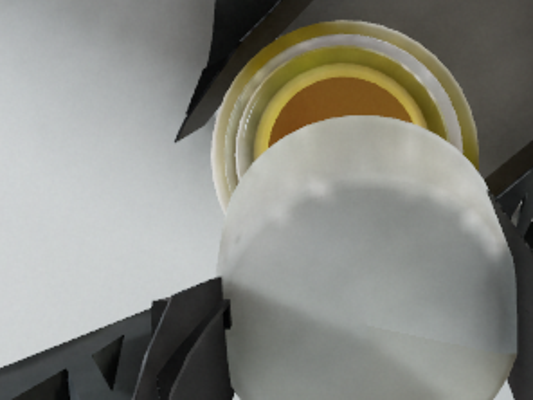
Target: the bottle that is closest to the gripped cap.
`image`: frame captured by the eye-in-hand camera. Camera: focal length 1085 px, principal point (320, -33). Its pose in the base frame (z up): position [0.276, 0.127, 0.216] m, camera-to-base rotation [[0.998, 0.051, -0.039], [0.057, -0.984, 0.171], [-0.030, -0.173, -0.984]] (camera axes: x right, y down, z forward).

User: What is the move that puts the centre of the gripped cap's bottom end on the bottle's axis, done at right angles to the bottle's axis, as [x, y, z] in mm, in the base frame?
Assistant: [-2.0, 9.7, 0.0]
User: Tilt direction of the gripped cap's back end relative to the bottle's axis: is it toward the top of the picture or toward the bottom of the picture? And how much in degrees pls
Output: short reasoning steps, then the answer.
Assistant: Leading end at (361, 246)
10 mm back along its center line: (365, 291)
If it were straight, that would be at (361, 254)
The difference has a component of 38.1 px toward the bottom of the picture
At about 10.03 px/mm, that's 38.1 / 10.03 = 3.8 mm
Its back end leans asin(3.8 / 10) = 22° that way, so its leading end points toward the top of the picture
Answer: 22 degrees down
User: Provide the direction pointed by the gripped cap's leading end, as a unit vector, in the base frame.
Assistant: [-0.05, 0.38, -0.92]
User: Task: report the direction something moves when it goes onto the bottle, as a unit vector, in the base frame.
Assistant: [0.00, 0.00, -1.00]
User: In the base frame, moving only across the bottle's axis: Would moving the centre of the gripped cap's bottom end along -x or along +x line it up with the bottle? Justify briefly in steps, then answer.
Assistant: Move right ≈ -1.5 mm, along [1.00, 0.06, 0.00]
Move toward the bottom of the picture ≈ -9.8 mm, along [0.06, -1.00, 0.00]
x: -1.5 × 1.0 + -9.8 × 0.06 = -2.1 mm
Answer: -x
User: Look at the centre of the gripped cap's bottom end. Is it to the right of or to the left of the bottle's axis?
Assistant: Right
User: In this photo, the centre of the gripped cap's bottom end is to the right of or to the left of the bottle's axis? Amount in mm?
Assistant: 1.5 mm right
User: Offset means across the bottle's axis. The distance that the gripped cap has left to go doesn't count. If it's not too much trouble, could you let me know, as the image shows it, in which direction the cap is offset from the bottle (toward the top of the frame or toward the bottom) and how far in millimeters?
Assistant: Toward the bottom of the frame, 9.8 mm
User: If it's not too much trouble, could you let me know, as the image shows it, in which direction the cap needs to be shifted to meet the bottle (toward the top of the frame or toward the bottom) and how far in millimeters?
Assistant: Toward the top of the frame, 9.8 mm
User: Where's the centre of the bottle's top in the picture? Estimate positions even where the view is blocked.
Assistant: (347, 157)
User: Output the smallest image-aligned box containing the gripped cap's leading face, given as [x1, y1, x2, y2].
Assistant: [221, 114, 500, 371]
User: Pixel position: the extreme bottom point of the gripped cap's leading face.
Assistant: (359, 372)
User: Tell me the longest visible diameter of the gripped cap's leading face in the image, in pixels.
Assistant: 279
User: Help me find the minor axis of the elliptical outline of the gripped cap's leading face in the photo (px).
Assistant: 256
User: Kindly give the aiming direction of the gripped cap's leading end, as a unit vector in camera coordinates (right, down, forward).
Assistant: [-0.01, -0.21, 0.98]
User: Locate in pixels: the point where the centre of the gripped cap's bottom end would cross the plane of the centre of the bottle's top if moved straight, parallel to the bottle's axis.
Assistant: (360, 240)
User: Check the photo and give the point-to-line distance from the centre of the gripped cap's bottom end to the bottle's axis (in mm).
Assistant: 9.9
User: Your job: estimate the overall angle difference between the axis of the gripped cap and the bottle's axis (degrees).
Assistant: 22
